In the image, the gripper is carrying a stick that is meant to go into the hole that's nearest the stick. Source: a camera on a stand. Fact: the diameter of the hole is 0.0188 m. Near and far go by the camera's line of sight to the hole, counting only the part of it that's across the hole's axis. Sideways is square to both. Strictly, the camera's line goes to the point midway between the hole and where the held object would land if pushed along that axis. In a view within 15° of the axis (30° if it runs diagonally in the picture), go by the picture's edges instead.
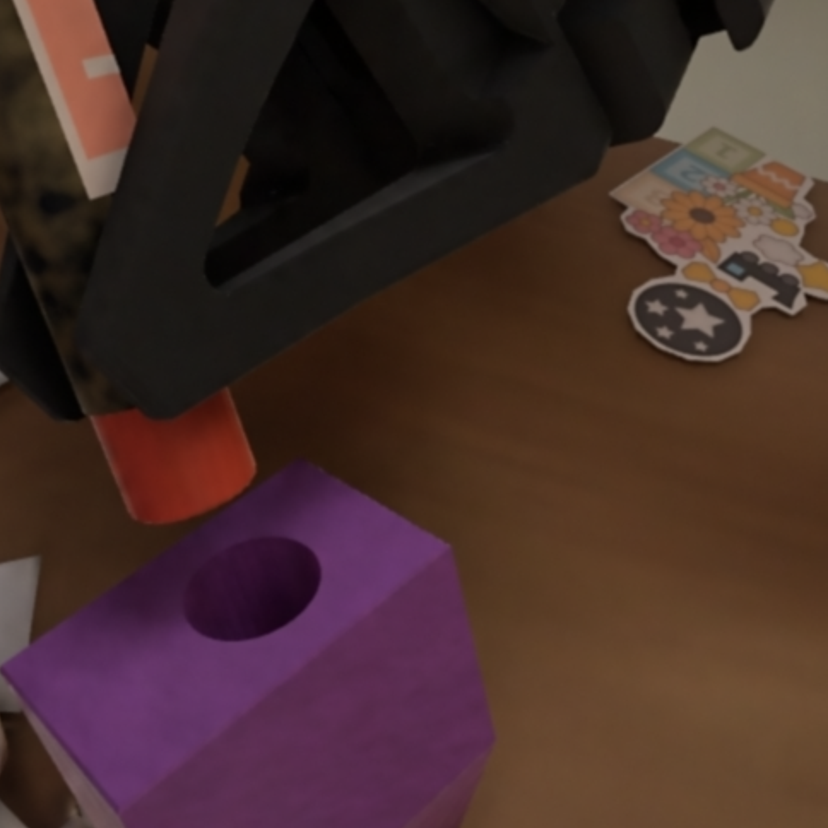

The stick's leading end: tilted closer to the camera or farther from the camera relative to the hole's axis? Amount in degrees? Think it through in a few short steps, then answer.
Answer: If it were straight, the stick would be seen about 54° from end-on
It's seen about 72° from end-on
Its tail end leans 72 - 54 = 18° farther from the camera, so its leading end points closer to the camera
Answer: closer, 18 degrees
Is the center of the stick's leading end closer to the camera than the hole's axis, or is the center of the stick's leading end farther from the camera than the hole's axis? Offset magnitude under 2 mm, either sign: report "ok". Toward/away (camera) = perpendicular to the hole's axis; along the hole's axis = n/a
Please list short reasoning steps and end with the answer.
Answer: Leading end at (195, 494), hole at (251, 586)
Gap along the axis ≈ 13.9 mm
Pushed straight in, it lands at (226, 572)
Its miss has a component of 22.6 px farther from the camera
Scale that way ≈ 4.96 px/mm
Offset = 22.6 / 4.96 = 4.6 mm
Answer: farther
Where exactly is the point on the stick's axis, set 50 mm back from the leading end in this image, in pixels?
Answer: (45, 106)
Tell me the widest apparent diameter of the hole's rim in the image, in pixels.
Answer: 145 px
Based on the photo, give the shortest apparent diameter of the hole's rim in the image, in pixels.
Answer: 95 px
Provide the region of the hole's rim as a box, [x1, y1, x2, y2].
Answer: [182, 536, 321, 641]
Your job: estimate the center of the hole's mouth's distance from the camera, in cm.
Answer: 14.5 cm
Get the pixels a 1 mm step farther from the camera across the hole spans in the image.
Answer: 5.1
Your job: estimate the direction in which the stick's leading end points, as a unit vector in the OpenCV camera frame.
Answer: [0.30, 0.91, 0.28]
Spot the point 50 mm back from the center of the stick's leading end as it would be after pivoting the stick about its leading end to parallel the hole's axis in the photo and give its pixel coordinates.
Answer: (47, 124)
